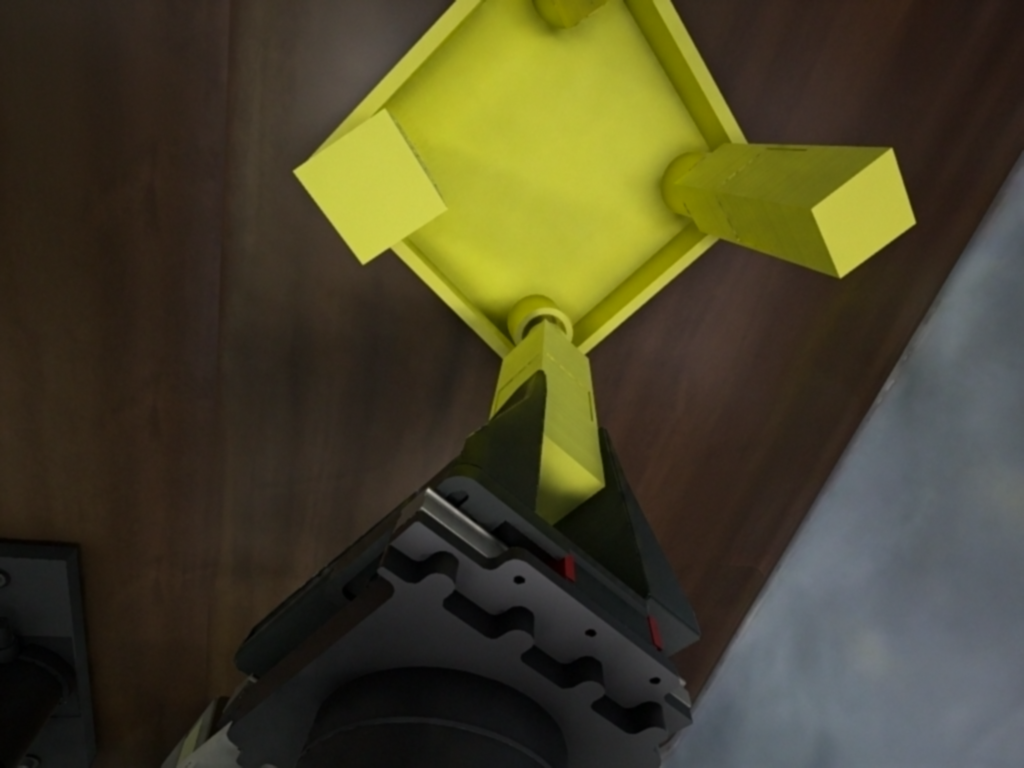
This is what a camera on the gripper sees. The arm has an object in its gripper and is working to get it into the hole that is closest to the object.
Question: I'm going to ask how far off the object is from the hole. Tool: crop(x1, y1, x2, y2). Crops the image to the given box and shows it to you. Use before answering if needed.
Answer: crop(500, 300, 600, 400)
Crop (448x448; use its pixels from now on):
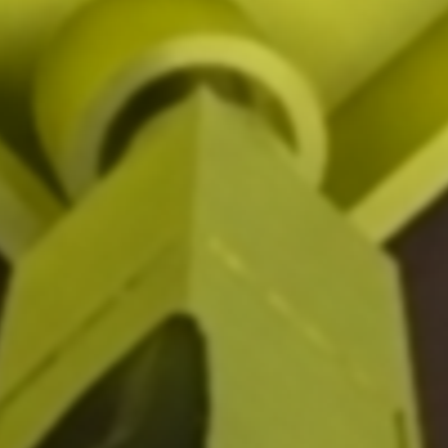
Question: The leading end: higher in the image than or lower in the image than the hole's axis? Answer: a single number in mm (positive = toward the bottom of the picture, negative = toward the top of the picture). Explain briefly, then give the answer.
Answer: Leading end at [206, 177], hole at [198, 161]
Gap along the axis ≈ 3.7 mm
Pushed straight in, it lands at [199, 167]
Its miss has a component of 5.6 px toward the bottom of the picture
Scale that way ≈ 7.77 px/mm
Offset = 5.6 / 7.77 = 0.7 mm
Final answer: +0.7
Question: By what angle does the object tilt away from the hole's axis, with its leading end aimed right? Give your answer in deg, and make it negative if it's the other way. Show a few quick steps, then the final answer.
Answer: Leading end at [206, 177]
30 mm back along its center line: [201, 282]
If it were straight, that would be at [271, 275]
The difference has a component of 67.7 px left
At about 9.02 px/mm, that's 67.7 / 9.02 = 7.5 mm
Its tail end leans asin(7.5 / 30) = 14° that way, so its leading end points right
Final answer: +14
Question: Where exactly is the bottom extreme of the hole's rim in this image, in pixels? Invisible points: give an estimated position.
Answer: [195, 256]
